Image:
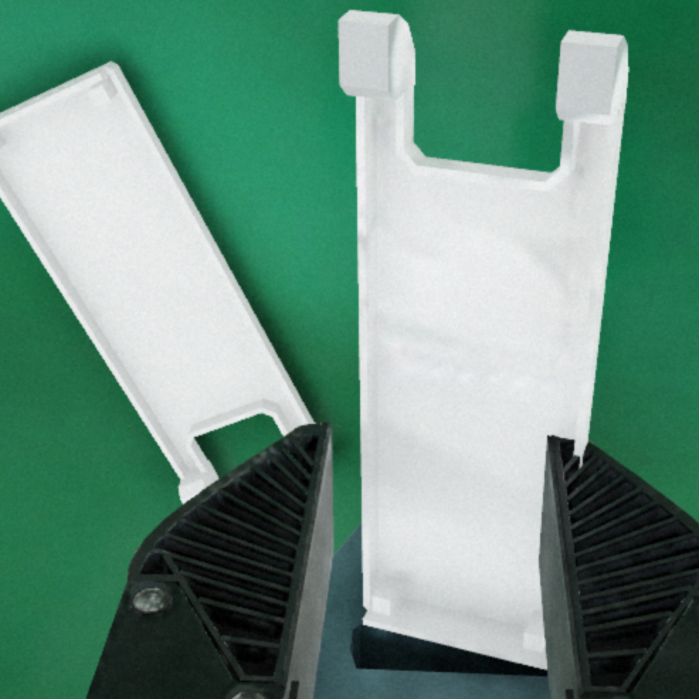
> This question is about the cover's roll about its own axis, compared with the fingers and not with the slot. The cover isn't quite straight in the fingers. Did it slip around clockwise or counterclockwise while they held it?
It slipped around clockwise, 18 degrees.
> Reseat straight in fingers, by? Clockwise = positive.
-18°
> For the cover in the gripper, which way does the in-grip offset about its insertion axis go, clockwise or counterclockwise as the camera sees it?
clockwise
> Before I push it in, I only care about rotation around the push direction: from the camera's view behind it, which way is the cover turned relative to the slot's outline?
Clockwise
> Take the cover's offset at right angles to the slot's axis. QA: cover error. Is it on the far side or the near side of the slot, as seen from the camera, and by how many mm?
Far side, 1.7 mm
